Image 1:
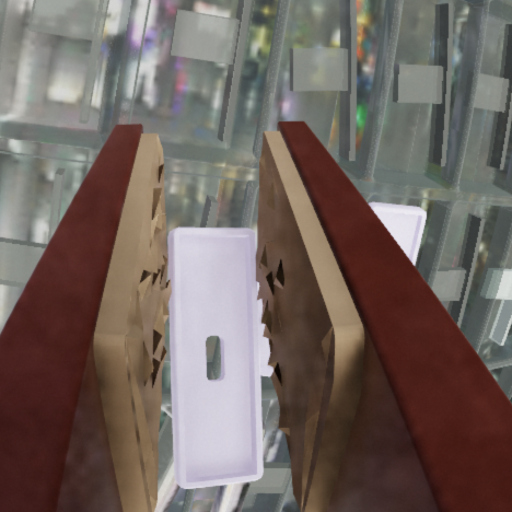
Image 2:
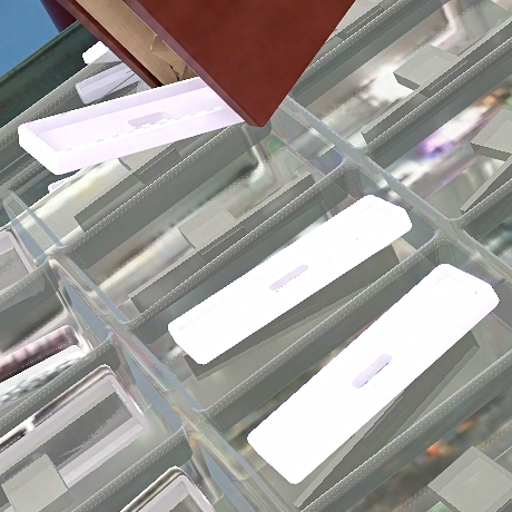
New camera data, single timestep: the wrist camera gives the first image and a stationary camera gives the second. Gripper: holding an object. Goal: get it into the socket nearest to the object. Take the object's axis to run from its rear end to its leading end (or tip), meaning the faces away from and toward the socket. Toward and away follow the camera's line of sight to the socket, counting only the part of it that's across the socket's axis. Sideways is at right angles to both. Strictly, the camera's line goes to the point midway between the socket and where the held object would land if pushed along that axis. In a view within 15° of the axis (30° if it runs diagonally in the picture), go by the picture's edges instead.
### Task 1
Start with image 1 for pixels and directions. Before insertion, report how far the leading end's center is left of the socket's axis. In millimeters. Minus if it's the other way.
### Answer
-0.5

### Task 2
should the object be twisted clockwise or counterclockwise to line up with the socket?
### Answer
clockwise

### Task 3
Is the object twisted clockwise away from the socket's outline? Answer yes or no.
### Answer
No

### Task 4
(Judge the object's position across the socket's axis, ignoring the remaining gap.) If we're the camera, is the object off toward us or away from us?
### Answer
away from us

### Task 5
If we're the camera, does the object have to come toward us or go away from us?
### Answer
toward us

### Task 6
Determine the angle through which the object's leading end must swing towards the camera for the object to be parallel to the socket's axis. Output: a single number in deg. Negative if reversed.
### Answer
23
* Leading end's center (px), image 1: [211, 357]
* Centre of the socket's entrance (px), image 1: [169, 294]
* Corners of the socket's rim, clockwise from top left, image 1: [123, 167], [249, 181], [208, 394], [95, 395]
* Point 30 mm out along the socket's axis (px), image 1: [230, 393]
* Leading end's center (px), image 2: [149, 129]
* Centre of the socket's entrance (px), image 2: [201, 207]
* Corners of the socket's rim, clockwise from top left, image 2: [64, 254], [272, 100], [345, 158], [123, 324]
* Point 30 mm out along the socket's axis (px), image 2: [120, 62]
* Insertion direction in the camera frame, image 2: [0.39, 0.61, 0.69]
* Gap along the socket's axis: 18.9 mm
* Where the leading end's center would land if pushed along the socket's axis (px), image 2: [199, 217]
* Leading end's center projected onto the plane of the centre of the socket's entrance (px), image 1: [176, 301]
